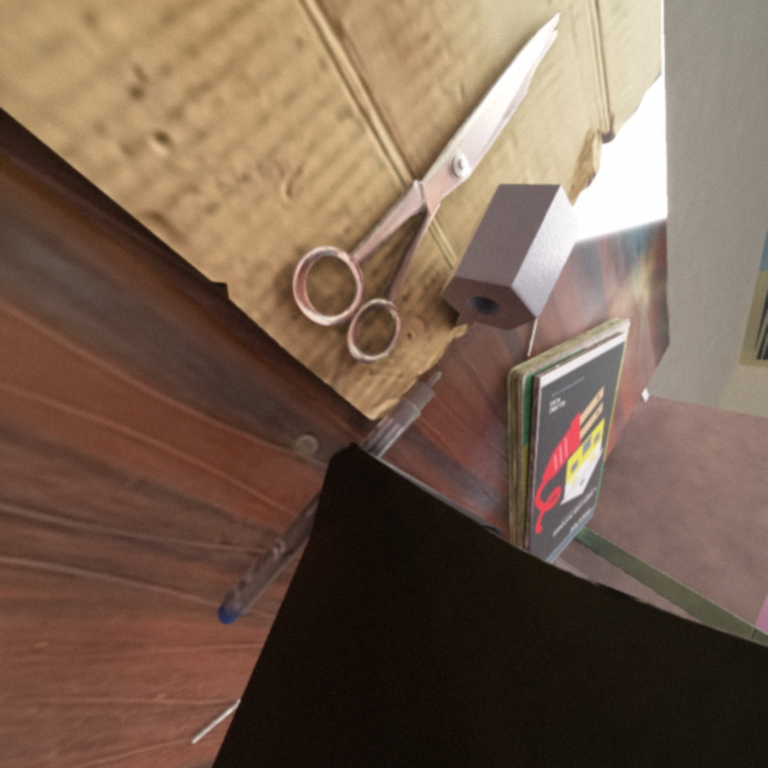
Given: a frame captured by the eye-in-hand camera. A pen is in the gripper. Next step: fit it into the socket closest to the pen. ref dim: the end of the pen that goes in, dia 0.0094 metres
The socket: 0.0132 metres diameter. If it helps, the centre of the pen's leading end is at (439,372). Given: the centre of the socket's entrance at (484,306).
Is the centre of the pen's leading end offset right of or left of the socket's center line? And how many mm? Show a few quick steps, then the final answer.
Leading end at (439,372), socket at (484,306)
Gap along the axis ≈ 30.4 mm
Pushed straight in, it lands at (474,302)
Its miss has a component of 10.7 px left
Scale that way ≈ 2.65 px/mm
Offset = 10.7 / 2.65 = 4.0 mm
So: Left, 4.0 mm
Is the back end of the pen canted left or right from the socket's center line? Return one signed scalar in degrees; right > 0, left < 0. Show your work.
Leading end at (439,372)
50 mm back along its center line: (351,472)
If it were straight, that would be at (381,490)
The difference has a component of 34.2 px left
At about 2.7 px/mm, that's 34.2 / 2.7 = 12.7 mm
Its back end leans asin(12.7 / 50) = 15° that way, so its leading end points right
So: -15
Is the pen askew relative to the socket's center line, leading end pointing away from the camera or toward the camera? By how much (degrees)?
Away, 5°
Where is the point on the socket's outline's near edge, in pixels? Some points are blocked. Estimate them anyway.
(488,298)
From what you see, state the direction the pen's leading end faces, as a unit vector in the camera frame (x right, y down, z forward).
[0.67, -0.74, 0.07]
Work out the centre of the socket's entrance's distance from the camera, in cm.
10.9 cm
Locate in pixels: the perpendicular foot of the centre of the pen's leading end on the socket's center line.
(449,376)
